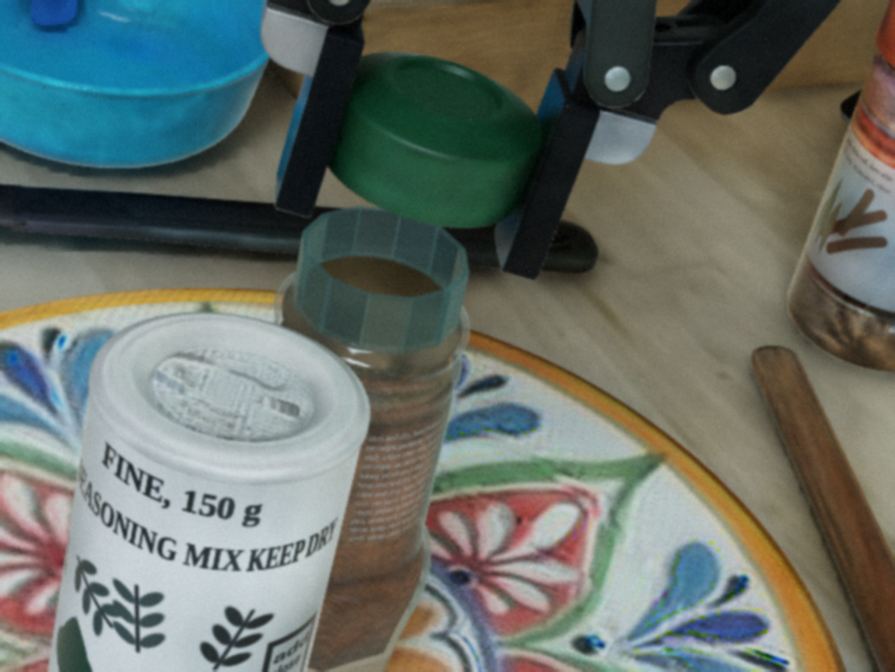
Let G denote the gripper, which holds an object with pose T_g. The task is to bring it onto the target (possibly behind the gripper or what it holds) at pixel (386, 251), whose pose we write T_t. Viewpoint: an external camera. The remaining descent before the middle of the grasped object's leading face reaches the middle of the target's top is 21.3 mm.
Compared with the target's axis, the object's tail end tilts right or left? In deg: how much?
Right, 6 degrees

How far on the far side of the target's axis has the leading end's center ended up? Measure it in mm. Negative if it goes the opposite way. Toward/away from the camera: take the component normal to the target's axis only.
-2.7

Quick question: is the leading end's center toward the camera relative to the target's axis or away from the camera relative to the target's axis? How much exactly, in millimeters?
Toward, 2.7 mm

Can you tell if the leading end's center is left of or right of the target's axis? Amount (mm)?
Right, 3.3 mm

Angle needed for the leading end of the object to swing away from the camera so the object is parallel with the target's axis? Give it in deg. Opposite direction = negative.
3

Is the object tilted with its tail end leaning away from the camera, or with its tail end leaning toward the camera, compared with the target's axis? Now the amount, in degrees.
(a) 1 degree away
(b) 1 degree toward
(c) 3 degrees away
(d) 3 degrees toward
c

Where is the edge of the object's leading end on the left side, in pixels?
(321, 141)

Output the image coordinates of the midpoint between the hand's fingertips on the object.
(400, 232)

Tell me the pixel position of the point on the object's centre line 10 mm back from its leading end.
(434, 127)

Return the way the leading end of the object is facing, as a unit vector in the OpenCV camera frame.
[-0.29, 0.80, 0.52]

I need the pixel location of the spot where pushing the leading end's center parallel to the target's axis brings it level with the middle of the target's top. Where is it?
(400, 262)

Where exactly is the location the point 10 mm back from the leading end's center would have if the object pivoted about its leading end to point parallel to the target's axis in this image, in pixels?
(429, 127)
